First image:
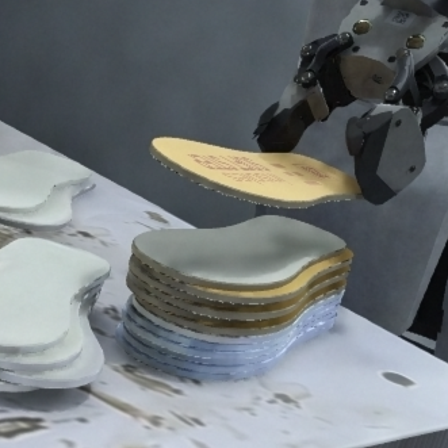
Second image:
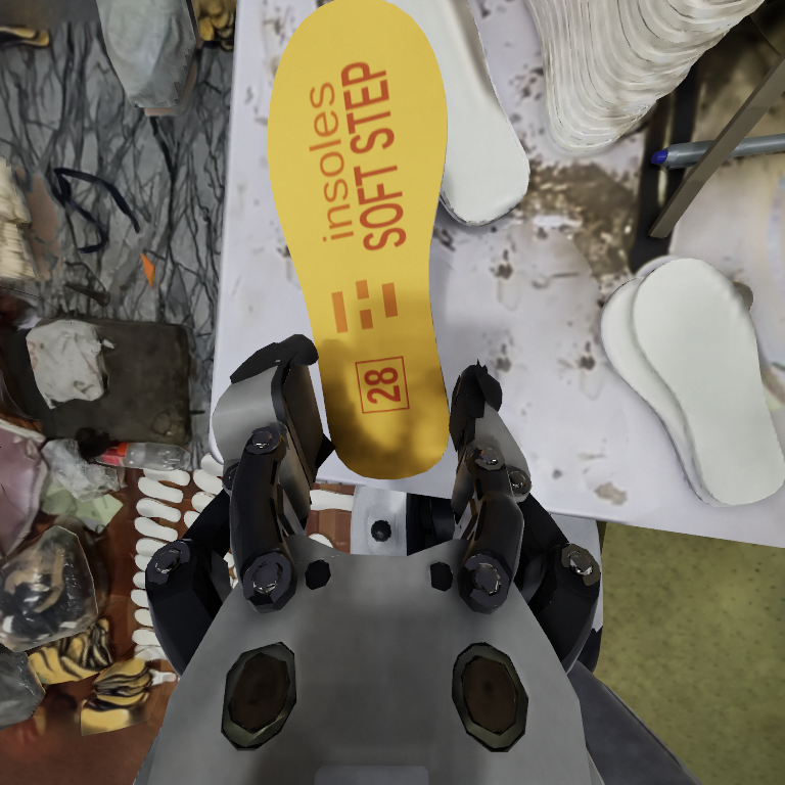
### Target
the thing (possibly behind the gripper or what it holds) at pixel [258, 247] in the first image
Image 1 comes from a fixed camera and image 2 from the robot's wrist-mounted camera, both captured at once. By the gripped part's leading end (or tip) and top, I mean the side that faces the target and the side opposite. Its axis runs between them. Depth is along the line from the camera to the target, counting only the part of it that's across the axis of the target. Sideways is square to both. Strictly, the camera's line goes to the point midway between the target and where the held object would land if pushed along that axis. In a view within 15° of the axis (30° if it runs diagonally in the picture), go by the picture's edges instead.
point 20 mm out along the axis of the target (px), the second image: (366, 280)
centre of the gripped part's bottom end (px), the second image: (361, 266)

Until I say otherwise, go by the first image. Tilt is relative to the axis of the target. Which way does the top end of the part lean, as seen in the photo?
Right

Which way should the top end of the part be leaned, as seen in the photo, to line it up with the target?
Left
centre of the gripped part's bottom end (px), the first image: (277, 181)
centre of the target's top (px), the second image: (372, 291)
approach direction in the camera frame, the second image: [0.07, -0.07, 0.99]
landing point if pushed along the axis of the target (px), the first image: (257, 247)
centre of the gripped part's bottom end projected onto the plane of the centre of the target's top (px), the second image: (373, 290)
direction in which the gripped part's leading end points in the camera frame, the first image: [-0.41, 0.89, 0.22]
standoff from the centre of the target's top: 39.0 mm

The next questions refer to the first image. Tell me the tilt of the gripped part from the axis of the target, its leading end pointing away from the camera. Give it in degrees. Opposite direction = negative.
-1
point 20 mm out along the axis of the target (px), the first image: (268, 214)

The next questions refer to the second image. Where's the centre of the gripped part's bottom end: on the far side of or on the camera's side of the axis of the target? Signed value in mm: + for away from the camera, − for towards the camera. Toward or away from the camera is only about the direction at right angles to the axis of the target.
0.3
